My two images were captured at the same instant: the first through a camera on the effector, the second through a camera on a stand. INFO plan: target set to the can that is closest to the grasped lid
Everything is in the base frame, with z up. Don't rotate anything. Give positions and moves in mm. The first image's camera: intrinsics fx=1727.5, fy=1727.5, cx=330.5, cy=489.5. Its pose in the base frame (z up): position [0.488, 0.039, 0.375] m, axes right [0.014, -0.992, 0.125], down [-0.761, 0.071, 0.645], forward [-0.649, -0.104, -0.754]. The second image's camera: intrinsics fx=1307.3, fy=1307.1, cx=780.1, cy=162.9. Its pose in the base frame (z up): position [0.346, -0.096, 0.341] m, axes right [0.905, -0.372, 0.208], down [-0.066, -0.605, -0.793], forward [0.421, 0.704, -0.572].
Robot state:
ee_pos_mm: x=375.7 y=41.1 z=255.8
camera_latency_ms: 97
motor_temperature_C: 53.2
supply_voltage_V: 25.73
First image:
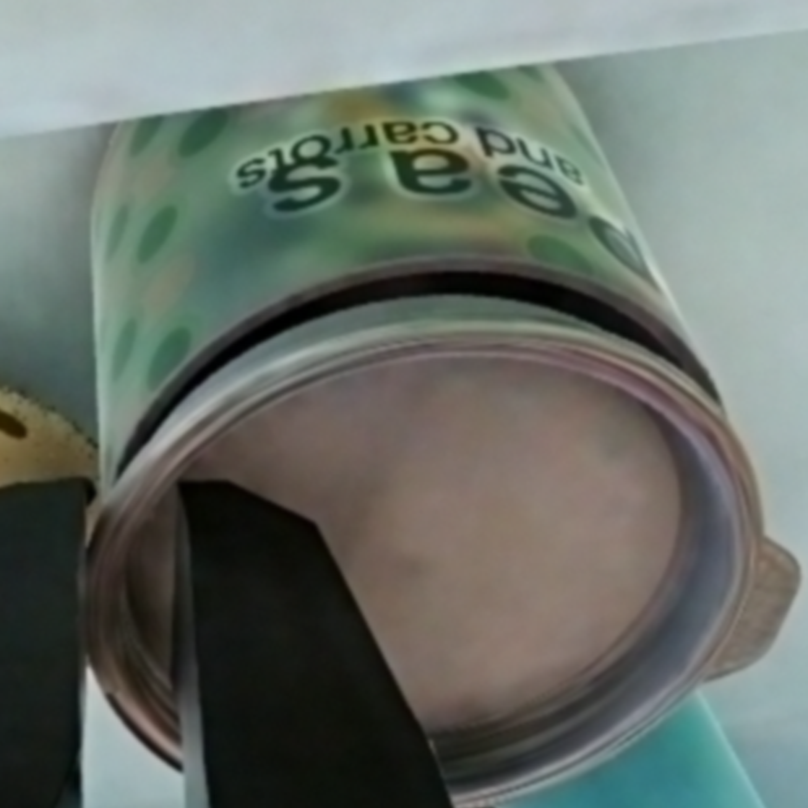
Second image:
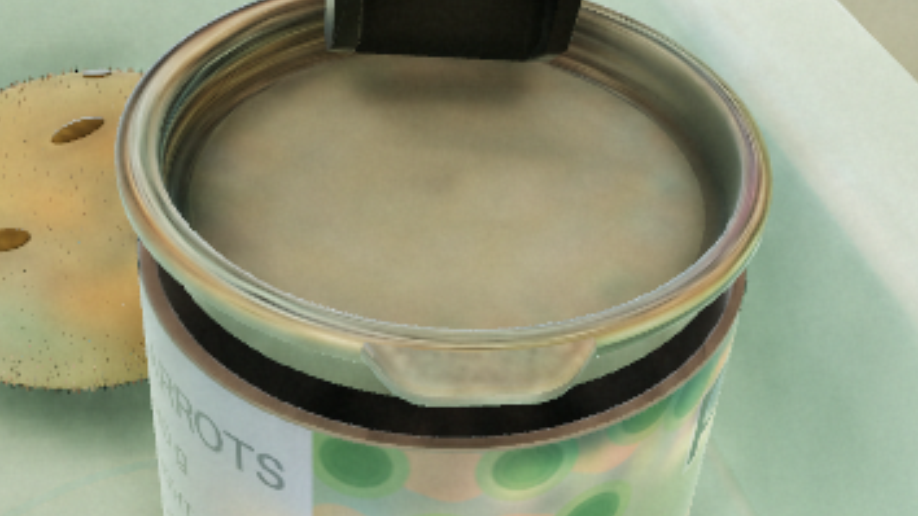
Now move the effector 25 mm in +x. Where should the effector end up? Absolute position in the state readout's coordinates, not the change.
x=400.7 y=41.1 z=255.8

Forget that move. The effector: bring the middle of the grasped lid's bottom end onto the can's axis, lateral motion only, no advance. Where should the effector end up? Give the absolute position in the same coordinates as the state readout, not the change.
x=375.7 y=39.8 z=255.8
